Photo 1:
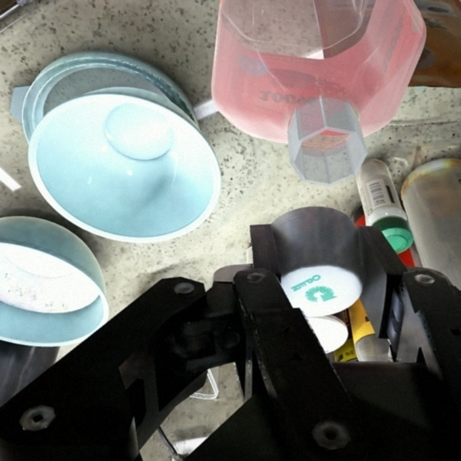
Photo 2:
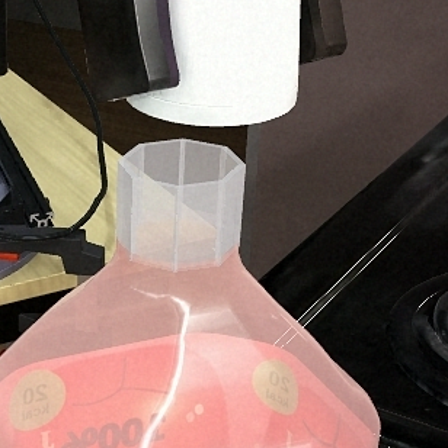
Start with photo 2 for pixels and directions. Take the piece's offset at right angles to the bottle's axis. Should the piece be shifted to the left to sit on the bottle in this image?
Yes
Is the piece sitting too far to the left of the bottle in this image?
No
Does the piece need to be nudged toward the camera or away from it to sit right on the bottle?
Away from it
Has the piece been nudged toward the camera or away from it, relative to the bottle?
Toward it
